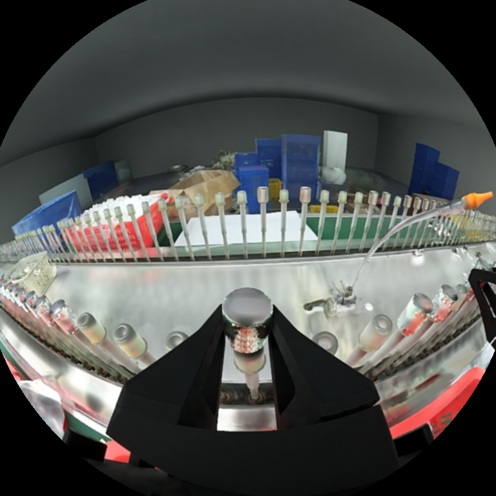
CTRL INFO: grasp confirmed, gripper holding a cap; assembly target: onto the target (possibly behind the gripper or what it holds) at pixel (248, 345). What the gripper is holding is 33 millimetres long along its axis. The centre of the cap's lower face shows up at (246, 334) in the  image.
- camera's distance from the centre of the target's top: 12.3 cm

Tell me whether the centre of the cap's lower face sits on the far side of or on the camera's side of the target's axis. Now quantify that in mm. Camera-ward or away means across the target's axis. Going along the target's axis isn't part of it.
far side, 4.8 mm

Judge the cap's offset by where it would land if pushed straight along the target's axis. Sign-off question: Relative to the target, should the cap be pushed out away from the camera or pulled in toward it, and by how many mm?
In toward the camera, 4.8 mm
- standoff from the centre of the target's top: 5.6 mm

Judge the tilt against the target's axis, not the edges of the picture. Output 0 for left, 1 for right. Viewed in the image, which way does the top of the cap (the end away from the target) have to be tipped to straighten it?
0
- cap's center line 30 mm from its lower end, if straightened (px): (243, 306)
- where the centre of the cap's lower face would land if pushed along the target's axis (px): (247, 338)
